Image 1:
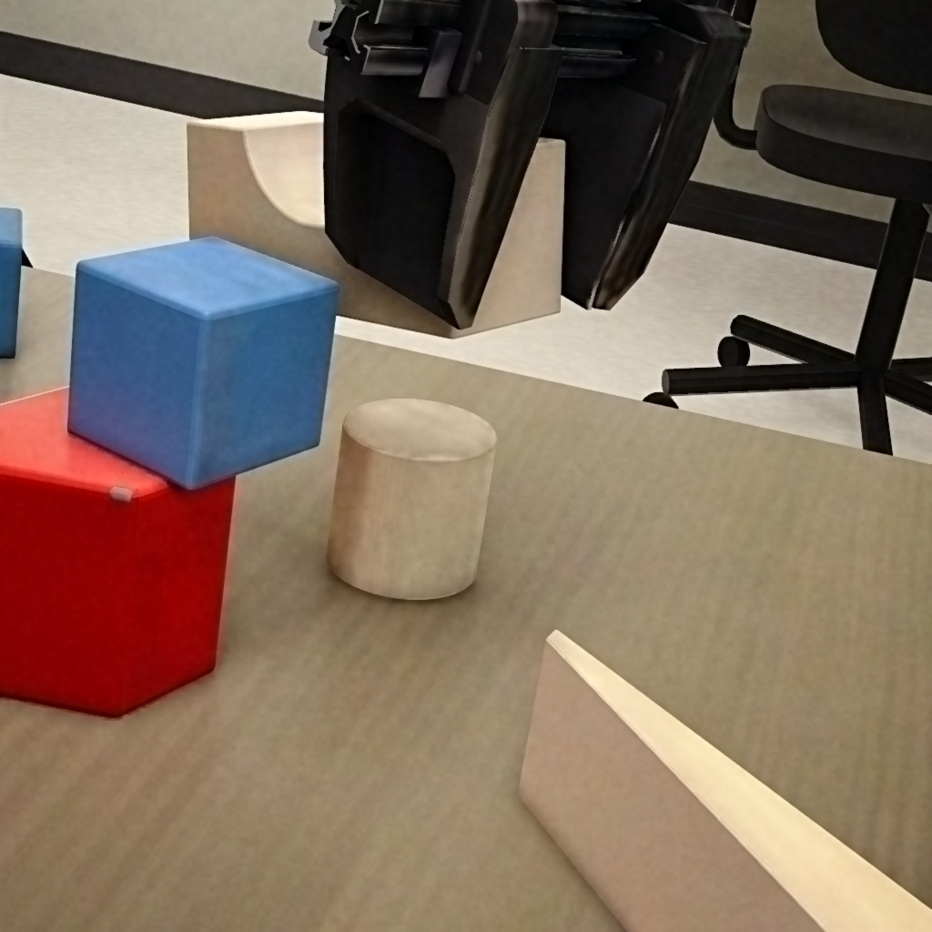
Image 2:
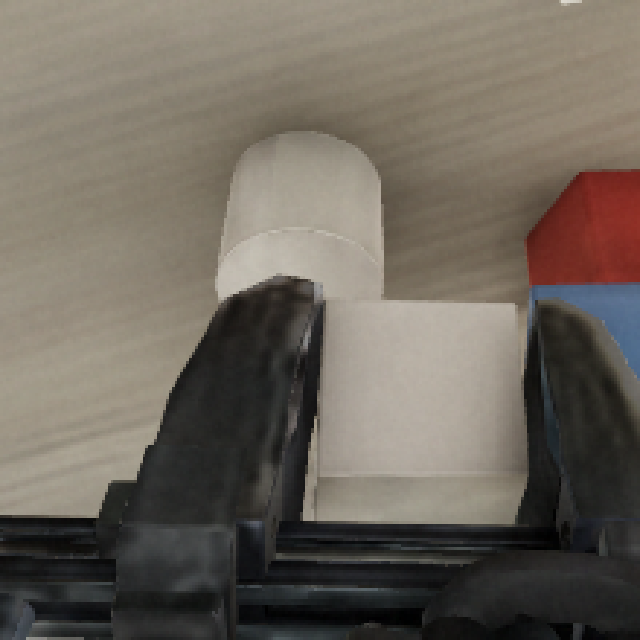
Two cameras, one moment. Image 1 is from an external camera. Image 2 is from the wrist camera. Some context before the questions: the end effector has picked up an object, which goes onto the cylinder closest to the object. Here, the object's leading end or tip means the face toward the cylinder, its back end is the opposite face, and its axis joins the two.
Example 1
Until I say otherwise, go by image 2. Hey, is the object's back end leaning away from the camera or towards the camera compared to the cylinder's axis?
away
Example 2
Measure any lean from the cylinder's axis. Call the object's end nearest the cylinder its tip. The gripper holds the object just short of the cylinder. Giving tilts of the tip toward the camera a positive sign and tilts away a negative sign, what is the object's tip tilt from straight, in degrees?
+10°
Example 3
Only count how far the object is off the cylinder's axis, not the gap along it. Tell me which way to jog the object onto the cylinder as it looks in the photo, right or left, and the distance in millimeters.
Left, 18.5 millimeters
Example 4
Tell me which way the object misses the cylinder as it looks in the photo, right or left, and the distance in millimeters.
Right, 18.5 millimeters
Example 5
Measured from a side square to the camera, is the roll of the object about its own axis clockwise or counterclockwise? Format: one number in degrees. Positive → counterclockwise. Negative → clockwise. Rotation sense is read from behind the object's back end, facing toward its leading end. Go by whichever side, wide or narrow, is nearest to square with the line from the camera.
-5
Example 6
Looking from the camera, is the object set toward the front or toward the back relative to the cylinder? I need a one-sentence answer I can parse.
It is set toward the back.
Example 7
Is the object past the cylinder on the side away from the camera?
Yes
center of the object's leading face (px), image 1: [370, 299]
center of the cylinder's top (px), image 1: [420, 426]
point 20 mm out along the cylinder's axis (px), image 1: [435, 327]
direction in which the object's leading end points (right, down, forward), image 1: [-0.02, 0.95, 0.30]
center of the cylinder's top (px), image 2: [300, 288]
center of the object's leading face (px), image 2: [405, 409]
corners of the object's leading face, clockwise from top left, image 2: [323, 297], [517, 302], [468, 496], [313, 497]
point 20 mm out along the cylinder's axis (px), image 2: [295, 369]
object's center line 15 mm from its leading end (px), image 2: [406, 490]
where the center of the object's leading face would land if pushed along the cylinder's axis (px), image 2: [402, 293]
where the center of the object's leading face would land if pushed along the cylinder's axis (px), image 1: [350, 446]
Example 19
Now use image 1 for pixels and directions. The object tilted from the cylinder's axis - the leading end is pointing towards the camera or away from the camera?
towards
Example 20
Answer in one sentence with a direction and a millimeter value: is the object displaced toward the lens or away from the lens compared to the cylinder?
It is displaced 13.9 mm toward the lens.
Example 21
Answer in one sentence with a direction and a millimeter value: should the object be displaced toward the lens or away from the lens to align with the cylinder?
It should be displaced 13.9 mm away from the lens.
